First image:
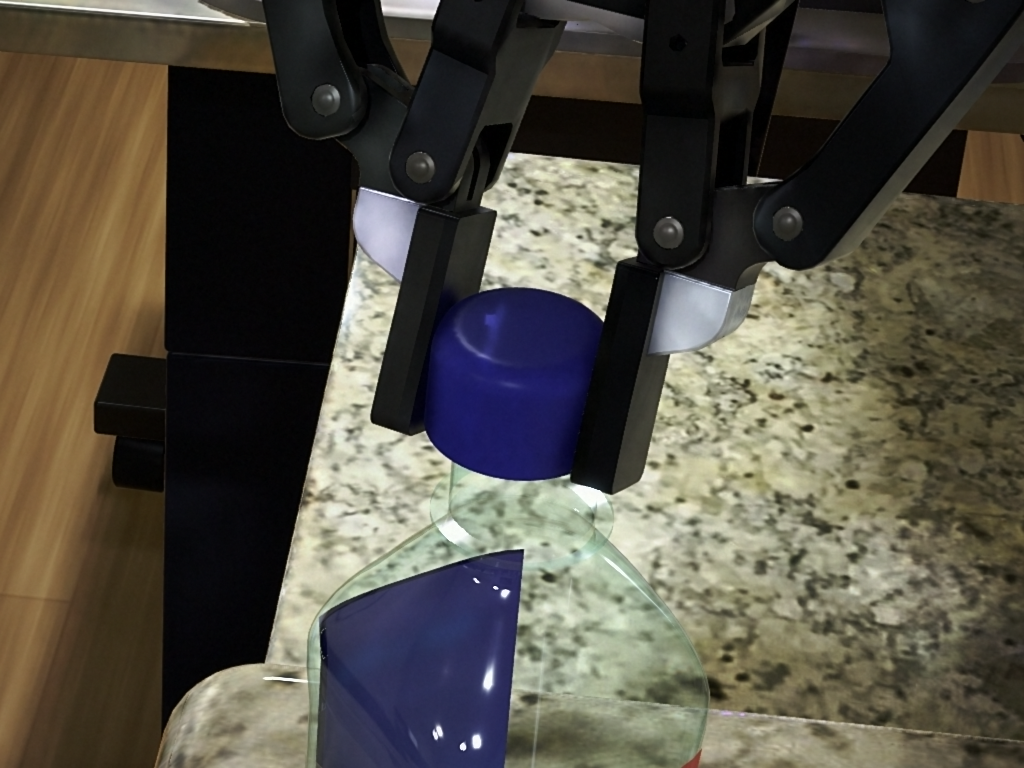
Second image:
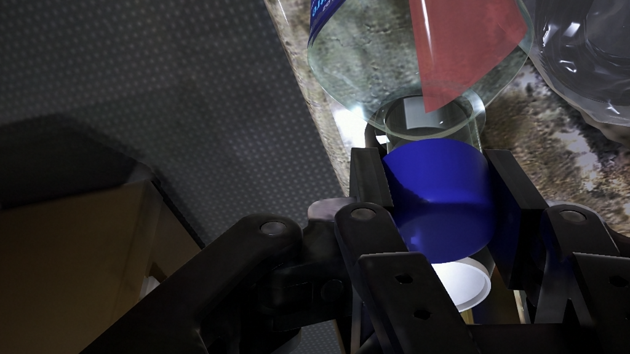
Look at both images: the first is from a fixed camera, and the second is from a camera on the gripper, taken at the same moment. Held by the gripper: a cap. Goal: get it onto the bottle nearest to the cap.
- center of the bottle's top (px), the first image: [528, 443]
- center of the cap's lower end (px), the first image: [516, 426]
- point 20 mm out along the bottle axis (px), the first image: [537, 344]
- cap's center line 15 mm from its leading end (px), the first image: [523, 353]
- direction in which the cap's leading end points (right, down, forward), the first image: [-0.08, 0.82, 0.57]
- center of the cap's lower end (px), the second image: [429, 176]
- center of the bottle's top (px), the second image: [435, 160]
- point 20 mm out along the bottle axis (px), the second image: [443, 218]
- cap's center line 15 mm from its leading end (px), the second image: [436, 222]
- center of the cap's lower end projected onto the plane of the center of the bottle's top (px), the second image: [428, 165]
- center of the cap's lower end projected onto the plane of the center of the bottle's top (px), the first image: [514, 447]
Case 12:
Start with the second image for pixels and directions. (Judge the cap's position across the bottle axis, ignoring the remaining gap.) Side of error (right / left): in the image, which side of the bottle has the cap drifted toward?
Left
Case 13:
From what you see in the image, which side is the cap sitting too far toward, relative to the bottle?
The left
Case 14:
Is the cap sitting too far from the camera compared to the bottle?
Yes
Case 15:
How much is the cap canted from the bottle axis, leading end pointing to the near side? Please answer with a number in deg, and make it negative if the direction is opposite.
1
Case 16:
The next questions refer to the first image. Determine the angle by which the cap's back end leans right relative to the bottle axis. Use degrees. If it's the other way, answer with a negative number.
0
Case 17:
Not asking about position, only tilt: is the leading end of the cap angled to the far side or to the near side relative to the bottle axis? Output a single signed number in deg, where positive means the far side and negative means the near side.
1
